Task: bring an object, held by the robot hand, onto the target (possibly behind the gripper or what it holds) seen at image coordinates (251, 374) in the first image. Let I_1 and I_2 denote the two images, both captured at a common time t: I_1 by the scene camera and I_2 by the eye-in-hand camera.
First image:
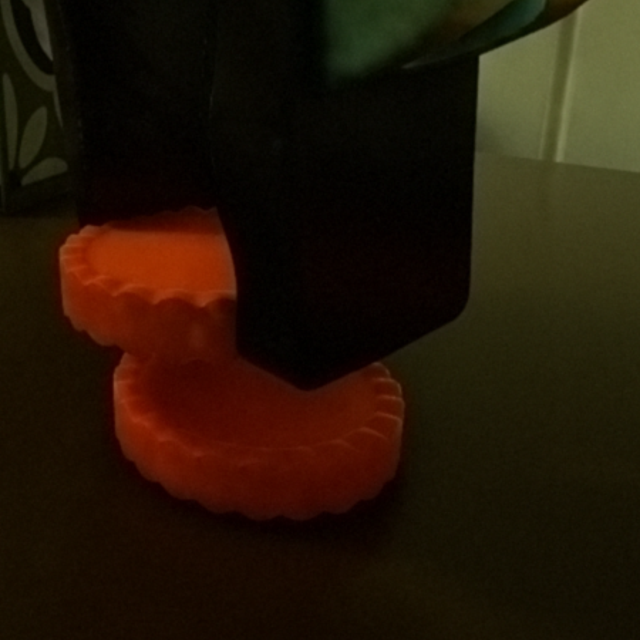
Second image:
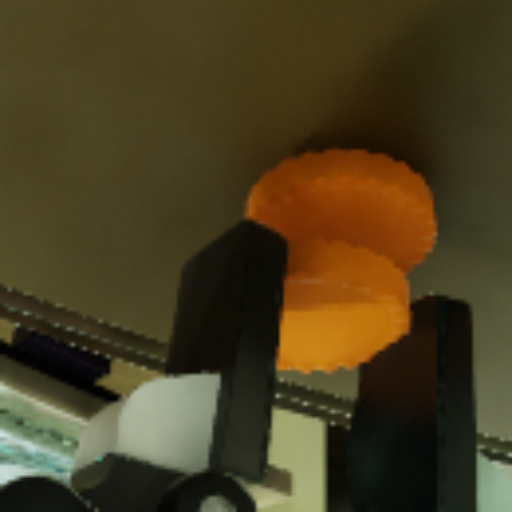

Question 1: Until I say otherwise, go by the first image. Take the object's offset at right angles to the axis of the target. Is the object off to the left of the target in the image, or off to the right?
It's off to the left.

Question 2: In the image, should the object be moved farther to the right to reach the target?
Yes
